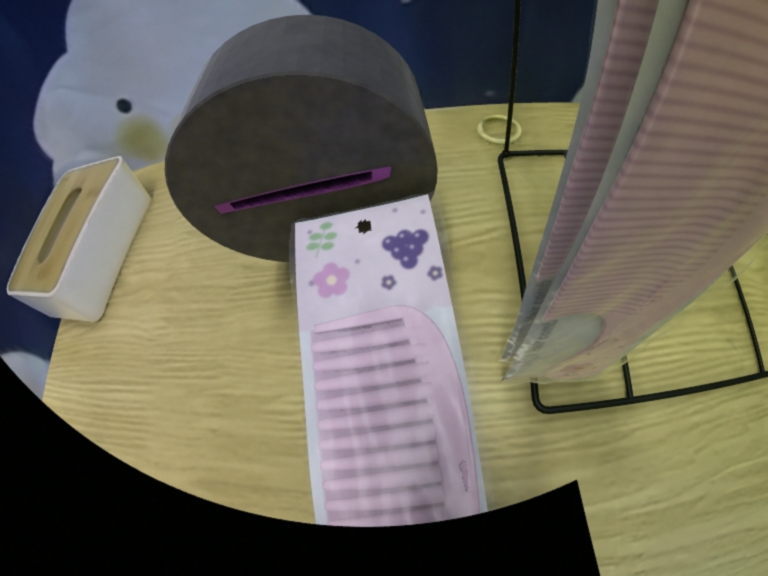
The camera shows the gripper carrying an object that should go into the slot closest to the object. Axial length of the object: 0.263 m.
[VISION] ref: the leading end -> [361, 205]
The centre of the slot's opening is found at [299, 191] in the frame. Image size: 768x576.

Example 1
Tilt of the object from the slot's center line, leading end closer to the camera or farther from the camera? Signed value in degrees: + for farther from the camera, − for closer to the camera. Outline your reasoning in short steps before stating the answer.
If it were straight, the object would be seen about 50° from end-on
It's seen about 53° from end-on
Its tail end leans 53 - 50 = 3° farther from the camera, so its leading end points closer to the camera
So: -3
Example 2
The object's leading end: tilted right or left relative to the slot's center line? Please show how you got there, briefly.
Leading end at [361, 205]
50 mm back along its center line: [376, 316]
If it were straight, that would be at [368, 314]
The difference has a component of 8.4 px right
At about 2.77 px/mm, that's 8.4 / 2.77 = 3.0 mm
Its tail end leans asin(3.0 / 50) = 3° that way, so its leading end points left
So: Left
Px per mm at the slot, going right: 2.3
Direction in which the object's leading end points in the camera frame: [-0.14, -0.90, 0.41]
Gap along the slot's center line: 10.1 mm
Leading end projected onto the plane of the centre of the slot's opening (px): [360, 187]
